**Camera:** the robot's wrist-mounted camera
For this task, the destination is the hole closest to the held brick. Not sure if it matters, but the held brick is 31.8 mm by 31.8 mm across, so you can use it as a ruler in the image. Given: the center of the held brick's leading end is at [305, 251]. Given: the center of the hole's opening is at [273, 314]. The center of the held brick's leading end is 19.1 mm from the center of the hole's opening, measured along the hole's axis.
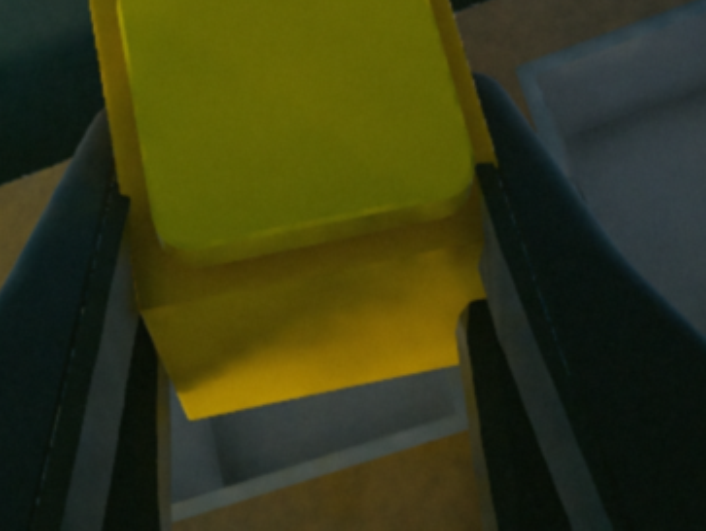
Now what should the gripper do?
Swing the held brick's rear end 16.6° left, pivoting on its leading end. Shift the held brick 10 mm left. Then guide it straight in.
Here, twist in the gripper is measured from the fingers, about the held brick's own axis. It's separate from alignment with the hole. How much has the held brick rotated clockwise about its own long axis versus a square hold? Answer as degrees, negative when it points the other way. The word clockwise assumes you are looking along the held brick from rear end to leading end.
-8.6
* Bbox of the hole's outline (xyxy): [115, 133, 456, 506]
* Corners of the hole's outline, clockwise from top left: [115, 228], [374, 133], [456, 414], [166, 506]
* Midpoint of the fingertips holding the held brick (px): [304, 149]
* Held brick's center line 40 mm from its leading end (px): [290, 94]
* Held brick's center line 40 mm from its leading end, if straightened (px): [159, 117]
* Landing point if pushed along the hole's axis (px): [354, 296]
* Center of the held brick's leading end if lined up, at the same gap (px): [217, 271]
